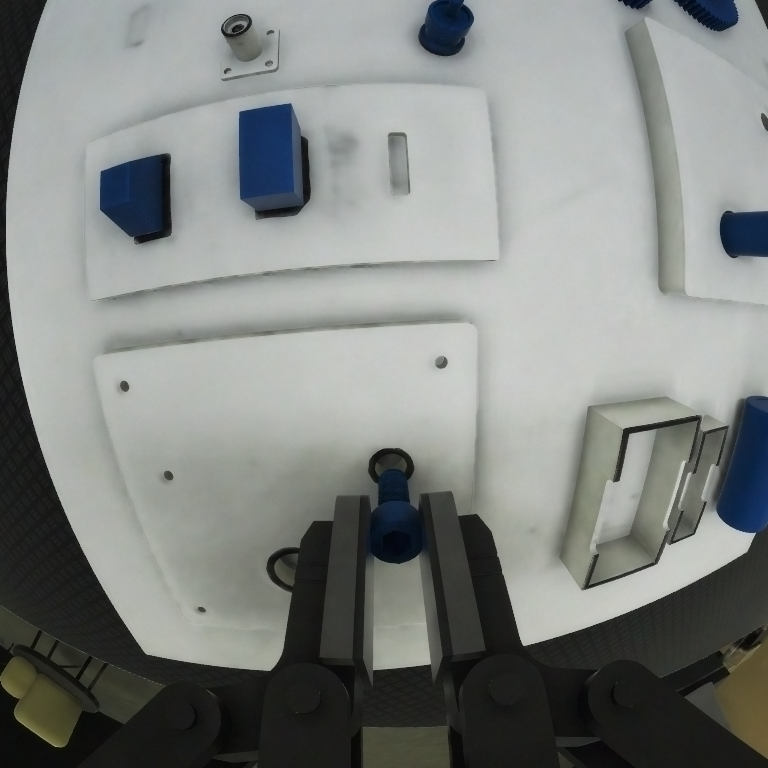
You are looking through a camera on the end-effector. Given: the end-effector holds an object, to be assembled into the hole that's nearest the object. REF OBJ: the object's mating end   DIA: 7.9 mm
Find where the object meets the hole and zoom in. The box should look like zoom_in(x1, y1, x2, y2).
zoom_in(300, 440, 440, 580)
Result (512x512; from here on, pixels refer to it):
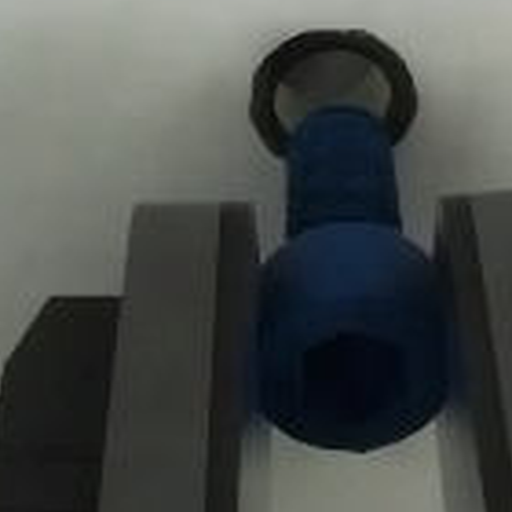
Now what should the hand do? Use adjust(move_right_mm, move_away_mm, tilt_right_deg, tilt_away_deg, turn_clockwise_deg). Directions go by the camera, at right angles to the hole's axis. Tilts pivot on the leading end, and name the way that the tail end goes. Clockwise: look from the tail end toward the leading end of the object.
adjust(0.2, -2.8, 4, 1, 0)
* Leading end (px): (339, 147)
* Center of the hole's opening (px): (333, 102)
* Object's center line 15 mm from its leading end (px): (345, 257)
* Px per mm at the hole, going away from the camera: 11.4
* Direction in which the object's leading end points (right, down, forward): [-0.01, -0.26, 0.97]
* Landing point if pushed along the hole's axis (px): (336, 133)
